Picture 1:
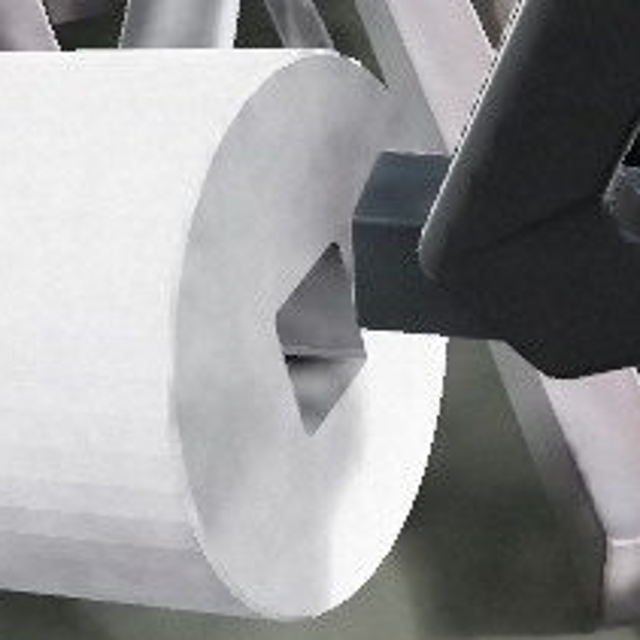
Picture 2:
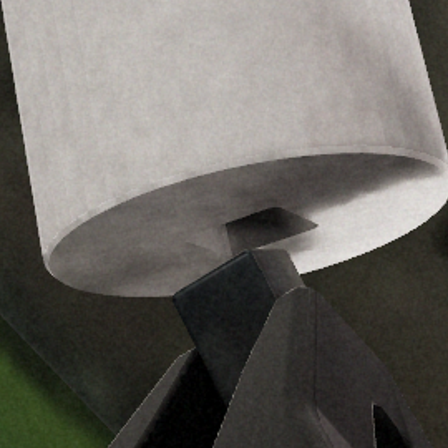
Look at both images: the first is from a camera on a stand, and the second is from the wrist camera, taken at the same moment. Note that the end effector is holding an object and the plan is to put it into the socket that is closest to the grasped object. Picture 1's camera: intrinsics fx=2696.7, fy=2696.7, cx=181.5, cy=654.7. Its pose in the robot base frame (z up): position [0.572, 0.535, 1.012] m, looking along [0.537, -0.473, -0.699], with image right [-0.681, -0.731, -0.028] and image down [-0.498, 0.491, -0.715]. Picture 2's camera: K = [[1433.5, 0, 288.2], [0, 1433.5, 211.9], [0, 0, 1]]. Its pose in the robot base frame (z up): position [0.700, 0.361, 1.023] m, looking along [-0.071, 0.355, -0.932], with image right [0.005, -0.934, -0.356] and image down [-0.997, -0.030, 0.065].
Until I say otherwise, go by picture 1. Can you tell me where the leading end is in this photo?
(365,239)

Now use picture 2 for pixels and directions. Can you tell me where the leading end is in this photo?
(227,269)

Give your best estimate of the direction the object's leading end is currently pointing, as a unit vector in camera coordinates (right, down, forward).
[-0.46, -0.87, 0.19]

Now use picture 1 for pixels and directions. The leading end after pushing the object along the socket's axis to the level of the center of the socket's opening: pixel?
(297,237)

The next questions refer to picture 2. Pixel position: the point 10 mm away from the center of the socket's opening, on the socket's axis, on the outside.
(271,324)

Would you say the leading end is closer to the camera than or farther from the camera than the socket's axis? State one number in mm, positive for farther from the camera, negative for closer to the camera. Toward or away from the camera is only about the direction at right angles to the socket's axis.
-8

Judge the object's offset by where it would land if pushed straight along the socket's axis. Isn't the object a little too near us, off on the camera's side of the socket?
Yes

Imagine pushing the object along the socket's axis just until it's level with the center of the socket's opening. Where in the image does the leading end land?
(216,215)

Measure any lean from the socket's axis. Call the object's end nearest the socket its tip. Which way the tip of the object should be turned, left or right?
It should be turned to the right.

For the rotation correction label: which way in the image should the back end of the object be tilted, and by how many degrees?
Left, 16°

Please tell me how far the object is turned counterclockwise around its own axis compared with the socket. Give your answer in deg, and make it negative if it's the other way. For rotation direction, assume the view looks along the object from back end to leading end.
-1

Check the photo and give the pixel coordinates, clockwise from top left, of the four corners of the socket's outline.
(180,239), (276,205), (322,226), (231,257)

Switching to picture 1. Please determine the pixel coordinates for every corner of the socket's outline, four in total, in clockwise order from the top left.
(336,236), (369,360), (307,442), (272,316)

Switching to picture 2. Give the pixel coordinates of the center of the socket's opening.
(252,232)

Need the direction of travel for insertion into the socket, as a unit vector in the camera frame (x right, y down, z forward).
[-0.20, -0.93, 0.30]

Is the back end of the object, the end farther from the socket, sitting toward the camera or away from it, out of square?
Away from it

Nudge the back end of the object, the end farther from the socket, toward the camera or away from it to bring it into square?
Toward the camera

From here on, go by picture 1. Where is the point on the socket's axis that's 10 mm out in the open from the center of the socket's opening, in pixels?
(439,345)

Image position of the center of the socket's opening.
(322,339)

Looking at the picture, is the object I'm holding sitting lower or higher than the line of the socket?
higher
